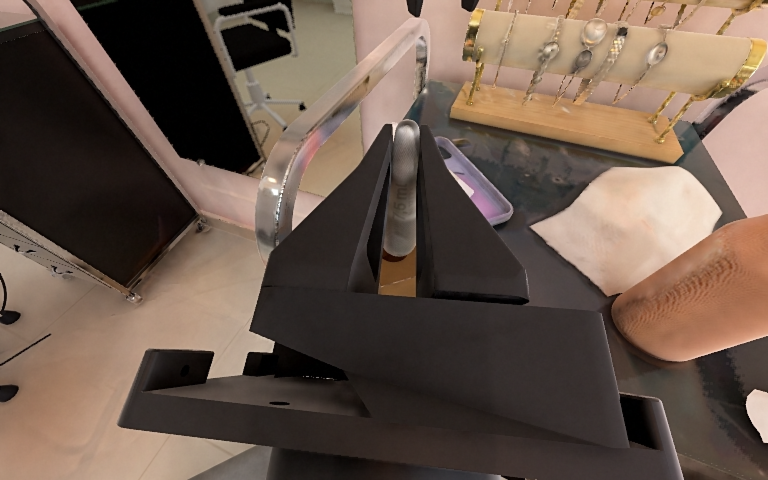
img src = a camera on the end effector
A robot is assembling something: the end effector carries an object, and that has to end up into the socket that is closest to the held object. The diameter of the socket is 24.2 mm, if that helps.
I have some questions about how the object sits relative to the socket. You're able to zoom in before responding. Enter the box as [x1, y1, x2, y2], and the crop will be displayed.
[260, 80, 510, 330]
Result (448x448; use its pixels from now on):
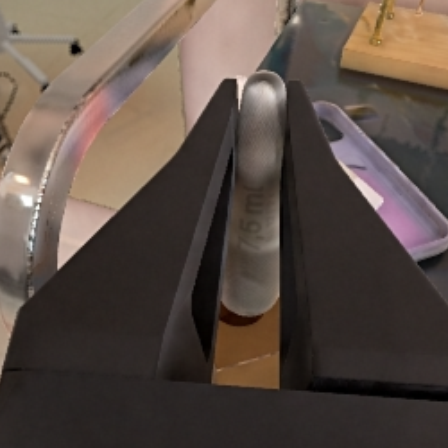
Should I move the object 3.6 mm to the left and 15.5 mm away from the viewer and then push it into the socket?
Not yet. Tilt the object's back end 7 degrees away from the viewer, pivoting on its lower end. Then make that move, and slide it straight in.
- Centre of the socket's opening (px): (238, 302)
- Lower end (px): (248, 292)
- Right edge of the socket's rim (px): (267, 304)
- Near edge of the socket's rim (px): (237, 326)
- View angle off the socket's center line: 36 degrees
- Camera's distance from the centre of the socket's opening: 20.9 cm
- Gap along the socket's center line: 28.4 mm
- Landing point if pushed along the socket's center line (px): (245, 334)
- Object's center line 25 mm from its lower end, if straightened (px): (251, 245)
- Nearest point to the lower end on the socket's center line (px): (240, 259)
